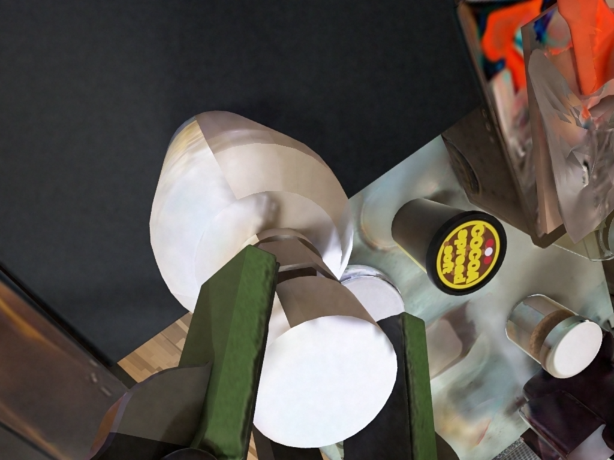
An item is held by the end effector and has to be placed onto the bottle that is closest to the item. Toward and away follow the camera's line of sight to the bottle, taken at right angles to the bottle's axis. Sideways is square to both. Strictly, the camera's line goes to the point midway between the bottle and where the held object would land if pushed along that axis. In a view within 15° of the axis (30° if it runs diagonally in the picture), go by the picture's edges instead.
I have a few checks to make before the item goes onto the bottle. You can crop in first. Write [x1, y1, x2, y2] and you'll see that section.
[160, 220, 400, 460]
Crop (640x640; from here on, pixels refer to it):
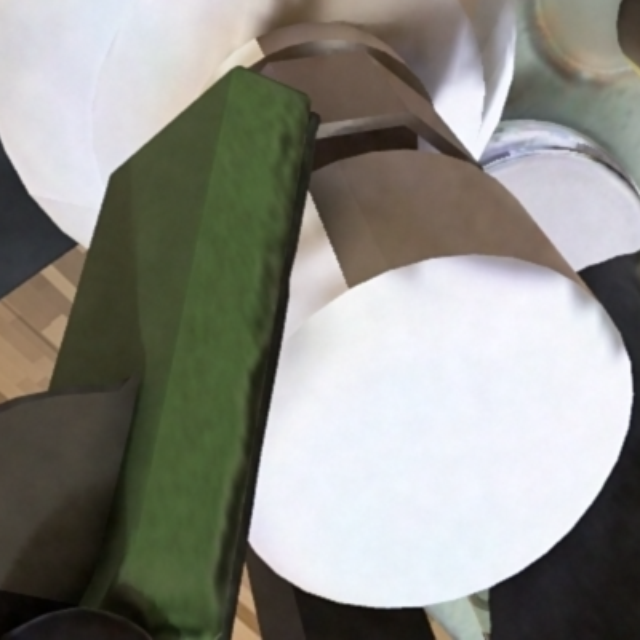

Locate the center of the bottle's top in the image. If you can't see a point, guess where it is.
(360, 237)

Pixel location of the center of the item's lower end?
(381, 308)

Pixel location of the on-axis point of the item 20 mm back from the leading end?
(446, 454)

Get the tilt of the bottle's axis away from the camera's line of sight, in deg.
34 degrees

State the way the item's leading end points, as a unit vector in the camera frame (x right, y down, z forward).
[-0.26, -0.32, 0.91]

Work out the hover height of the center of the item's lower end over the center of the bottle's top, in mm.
6.2 mm

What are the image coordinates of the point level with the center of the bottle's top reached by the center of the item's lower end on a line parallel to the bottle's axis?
(364, 273)

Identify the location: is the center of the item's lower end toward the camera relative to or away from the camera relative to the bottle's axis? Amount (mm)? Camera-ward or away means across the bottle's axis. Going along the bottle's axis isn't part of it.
Away, 4.0 mm

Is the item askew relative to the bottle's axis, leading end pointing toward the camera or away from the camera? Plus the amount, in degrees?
Away, 1 degree
